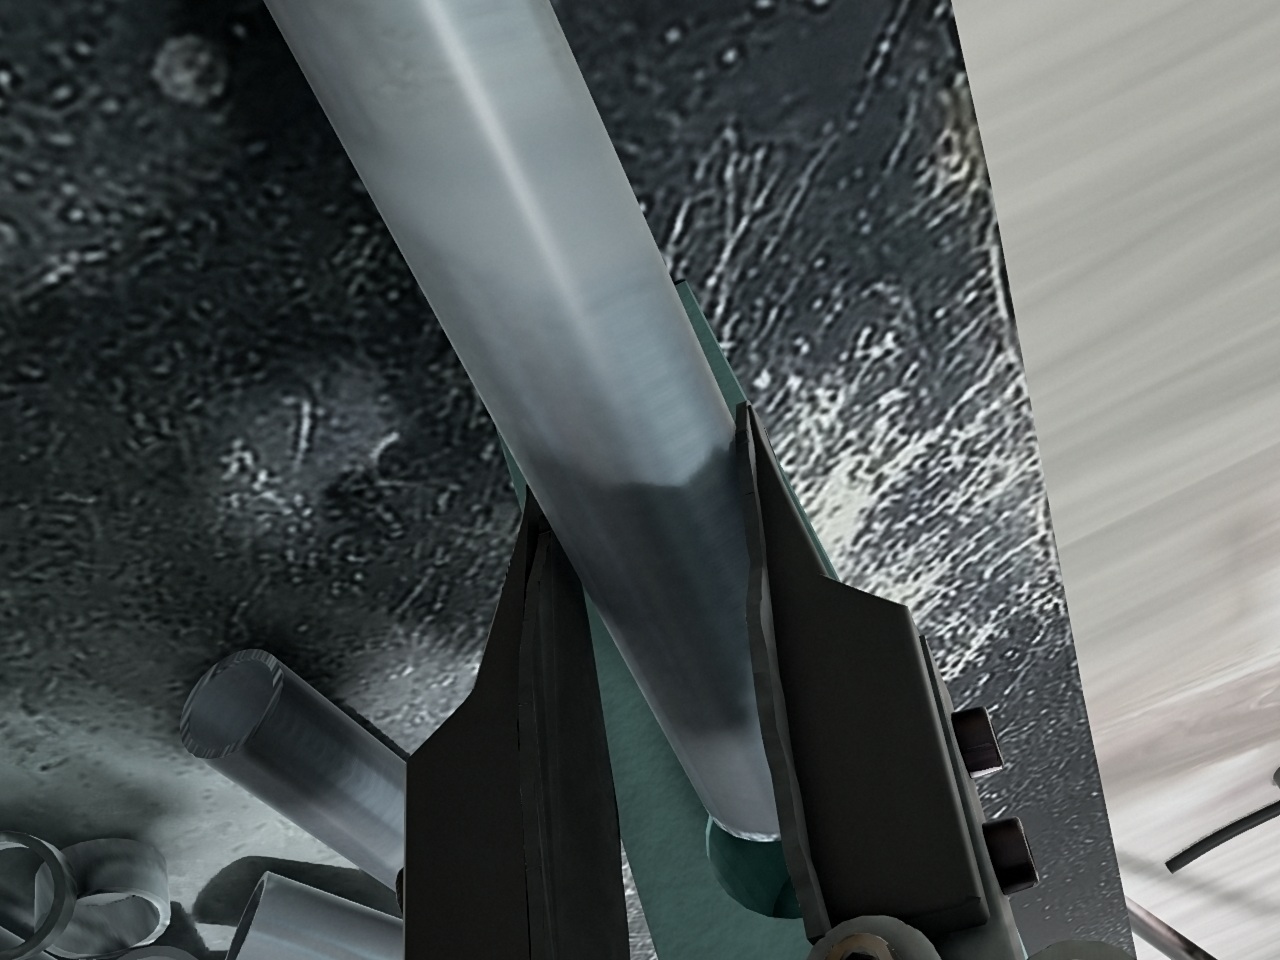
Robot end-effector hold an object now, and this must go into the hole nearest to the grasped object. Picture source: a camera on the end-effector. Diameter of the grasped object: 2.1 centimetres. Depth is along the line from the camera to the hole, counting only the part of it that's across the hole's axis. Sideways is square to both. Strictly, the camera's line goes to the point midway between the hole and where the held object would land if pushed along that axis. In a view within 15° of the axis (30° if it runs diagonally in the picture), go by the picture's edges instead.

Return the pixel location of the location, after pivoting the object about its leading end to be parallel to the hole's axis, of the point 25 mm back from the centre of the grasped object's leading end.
(723, 656)

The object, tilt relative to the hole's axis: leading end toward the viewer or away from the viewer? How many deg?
15° toward

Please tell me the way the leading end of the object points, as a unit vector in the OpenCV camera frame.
[0.38, 0.77, 0.51]

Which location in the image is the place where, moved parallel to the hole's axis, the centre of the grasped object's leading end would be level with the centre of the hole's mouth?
(793, 780)

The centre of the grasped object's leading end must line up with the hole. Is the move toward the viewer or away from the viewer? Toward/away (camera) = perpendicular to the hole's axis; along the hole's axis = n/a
Toward

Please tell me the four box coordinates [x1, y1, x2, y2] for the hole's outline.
[705, 741, 891, 919]

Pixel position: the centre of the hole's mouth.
(796, 826)

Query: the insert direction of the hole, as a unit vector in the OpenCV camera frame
[0.34, 0.61, 0.71]

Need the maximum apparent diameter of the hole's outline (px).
191

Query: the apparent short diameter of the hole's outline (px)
171

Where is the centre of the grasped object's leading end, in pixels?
(787, 768)

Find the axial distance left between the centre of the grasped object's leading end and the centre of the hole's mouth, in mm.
2.9

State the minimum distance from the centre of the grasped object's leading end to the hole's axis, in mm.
6.0
